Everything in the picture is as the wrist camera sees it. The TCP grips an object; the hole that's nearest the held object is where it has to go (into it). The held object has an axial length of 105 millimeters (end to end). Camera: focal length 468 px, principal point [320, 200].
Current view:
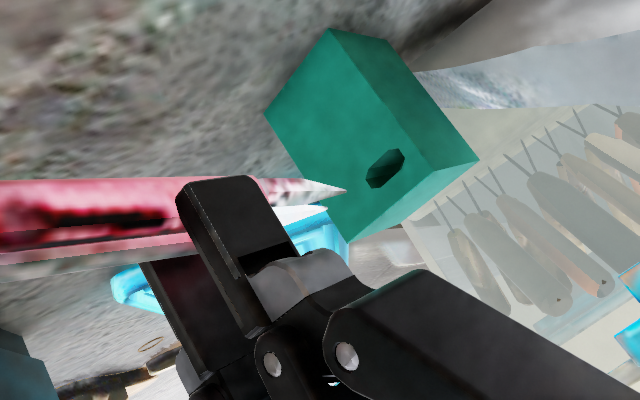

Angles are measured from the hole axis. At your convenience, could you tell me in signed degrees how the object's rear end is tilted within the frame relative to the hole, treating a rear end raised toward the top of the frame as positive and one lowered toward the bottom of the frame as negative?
+6.4°
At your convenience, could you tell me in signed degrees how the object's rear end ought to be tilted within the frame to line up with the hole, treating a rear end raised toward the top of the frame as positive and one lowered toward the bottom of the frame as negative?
-6.4°
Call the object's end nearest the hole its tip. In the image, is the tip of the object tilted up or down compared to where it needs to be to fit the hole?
down
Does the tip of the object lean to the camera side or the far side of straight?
It leans to the camera side, by 2.2°.
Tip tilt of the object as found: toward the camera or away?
As found, the tip is tilted 2.2° toward the camera.
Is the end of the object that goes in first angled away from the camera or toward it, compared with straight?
toward
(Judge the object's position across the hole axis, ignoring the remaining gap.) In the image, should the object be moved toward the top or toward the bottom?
Top
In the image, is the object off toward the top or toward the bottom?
Bottom
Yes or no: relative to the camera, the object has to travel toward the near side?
No
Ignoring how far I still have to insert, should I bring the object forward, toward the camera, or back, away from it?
I should bring it back.
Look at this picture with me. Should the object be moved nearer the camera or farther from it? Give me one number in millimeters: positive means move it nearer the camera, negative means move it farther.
-5.5 mm
